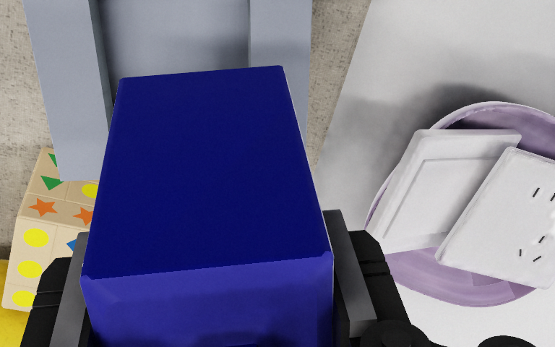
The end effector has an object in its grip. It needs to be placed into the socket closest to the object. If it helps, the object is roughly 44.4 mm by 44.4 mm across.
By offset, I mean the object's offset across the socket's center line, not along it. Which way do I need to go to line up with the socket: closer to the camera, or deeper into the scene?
Closer to the camera.

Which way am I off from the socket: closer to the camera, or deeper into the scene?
Deeper into the scene.

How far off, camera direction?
5.8 mm too far from the camera.

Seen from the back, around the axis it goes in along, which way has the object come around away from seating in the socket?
Counterclockwise

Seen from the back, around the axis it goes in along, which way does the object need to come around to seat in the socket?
Clockwise

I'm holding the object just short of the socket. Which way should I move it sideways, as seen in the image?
Left.

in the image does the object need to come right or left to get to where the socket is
left
